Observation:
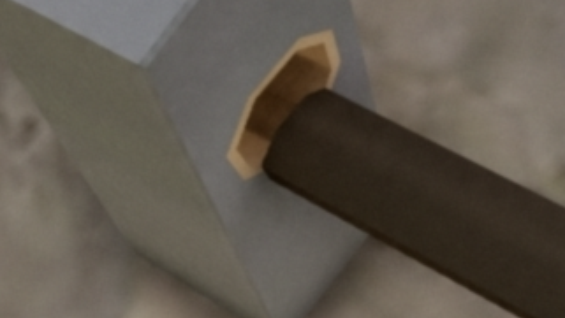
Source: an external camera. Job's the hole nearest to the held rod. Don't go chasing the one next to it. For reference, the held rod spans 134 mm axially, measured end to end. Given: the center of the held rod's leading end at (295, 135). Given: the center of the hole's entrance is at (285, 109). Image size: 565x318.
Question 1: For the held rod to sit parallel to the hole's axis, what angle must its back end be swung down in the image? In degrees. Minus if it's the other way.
-1
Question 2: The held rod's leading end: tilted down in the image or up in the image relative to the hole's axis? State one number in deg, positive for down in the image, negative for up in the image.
-1
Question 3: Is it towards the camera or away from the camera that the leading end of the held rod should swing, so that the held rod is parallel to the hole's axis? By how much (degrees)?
2° away
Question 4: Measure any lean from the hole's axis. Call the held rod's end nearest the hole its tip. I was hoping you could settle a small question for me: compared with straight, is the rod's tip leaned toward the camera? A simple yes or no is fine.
Yes
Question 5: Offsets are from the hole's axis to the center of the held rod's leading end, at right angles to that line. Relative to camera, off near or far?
Far
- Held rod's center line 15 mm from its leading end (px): (414, 198)
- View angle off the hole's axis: 64°
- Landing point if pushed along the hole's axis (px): (292, 134)
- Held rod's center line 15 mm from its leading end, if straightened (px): (414, 196)
